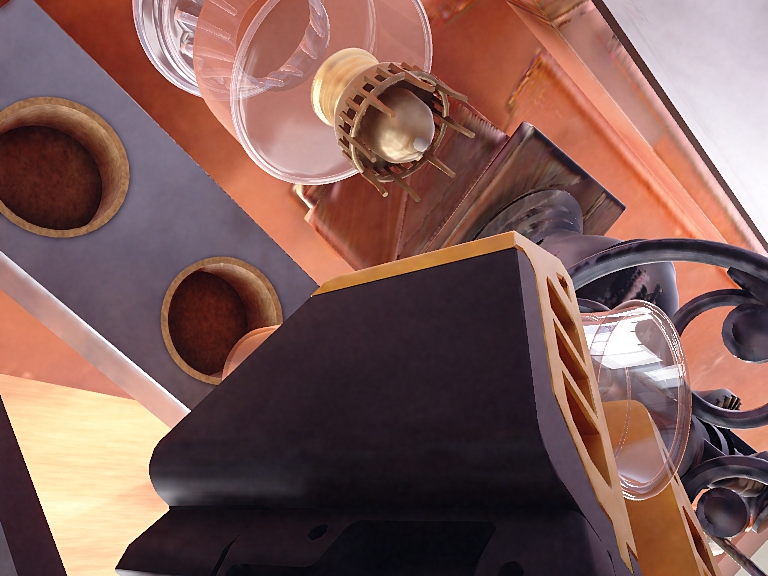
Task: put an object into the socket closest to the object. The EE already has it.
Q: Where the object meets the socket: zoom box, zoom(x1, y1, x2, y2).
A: zoom(50, 146, 480, 576)
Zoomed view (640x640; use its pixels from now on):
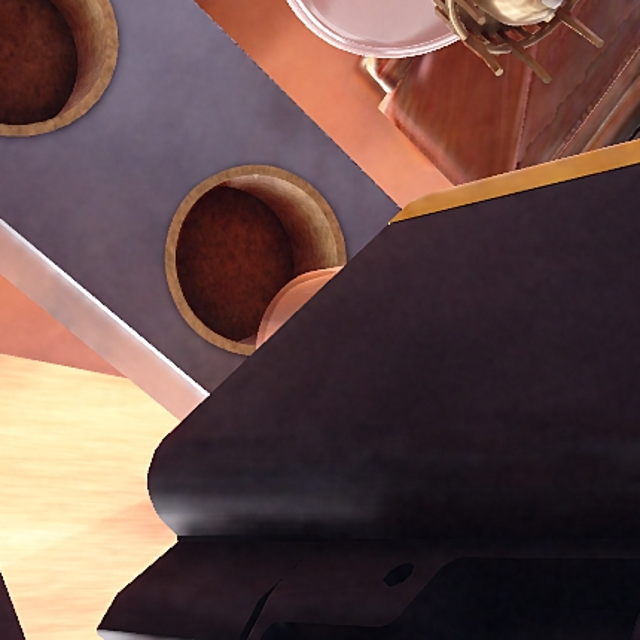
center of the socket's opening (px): (259, 259)
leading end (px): (325, 349)
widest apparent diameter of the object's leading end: 160 px
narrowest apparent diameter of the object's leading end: 132 px
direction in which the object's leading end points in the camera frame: [-0.68, 0.06, 0.73]
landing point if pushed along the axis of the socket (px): (285, 347)
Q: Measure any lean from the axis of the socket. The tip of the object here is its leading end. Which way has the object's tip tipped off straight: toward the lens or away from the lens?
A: Toward the lens, by 9°.
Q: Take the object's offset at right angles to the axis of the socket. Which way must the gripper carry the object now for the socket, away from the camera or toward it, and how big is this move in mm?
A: Toward the camera, 5 mm.
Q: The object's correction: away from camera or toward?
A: Toward the camera.
